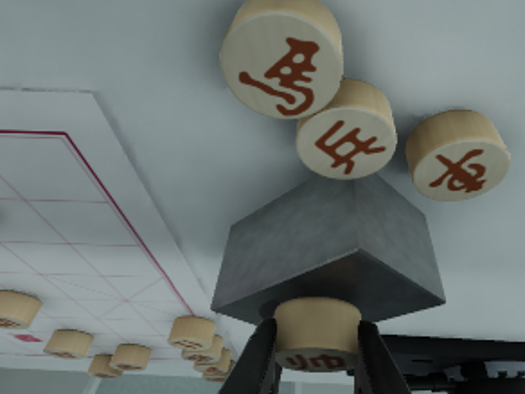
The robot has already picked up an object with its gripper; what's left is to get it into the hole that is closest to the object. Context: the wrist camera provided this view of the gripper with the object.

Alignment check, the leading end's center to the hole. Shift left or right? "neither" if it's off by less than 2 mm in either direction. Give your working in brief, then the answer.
Leading end at (317, 312), hole at (303, 314)
Gap along the axis ≈ 4.0 mm
Pushed straight in, it lands at (318, 298)
Its miss has a component of 14.2 px right
Scale that way ≈ 3.2 px/mm
Offset = 14.2 / 3.2 = 4.4 mm
=> left

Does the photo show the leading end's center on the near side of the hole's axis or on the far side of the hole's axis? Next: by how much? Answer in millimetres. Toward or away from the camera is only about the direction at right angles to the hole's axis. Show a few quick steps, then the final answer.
Leading end at (317, 312), hole at (303, 314)
Gap along the axis ≈ 4.0 mm
Pushed straight in, it lands at (318, 298)
Its miss has a component of 16.6 px to the near side
Scale that way ≈ 1.22 px/mm
Offset = 16.6 / 1.22 = 13.6 mm
=> near side, 13.6 mm

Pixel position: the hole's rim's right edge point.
(347, 315)

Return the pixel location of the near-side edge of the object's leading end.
(319, 295)

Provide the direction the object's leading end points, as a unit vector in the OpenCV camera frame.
[0.02, -0.71, 0.71]

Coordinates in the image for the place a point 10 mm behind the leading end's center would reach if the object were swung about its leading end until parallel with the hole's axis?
(316, 351)

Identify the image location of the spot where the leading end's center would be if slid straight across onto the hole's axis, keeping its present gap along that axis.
(302, 327)
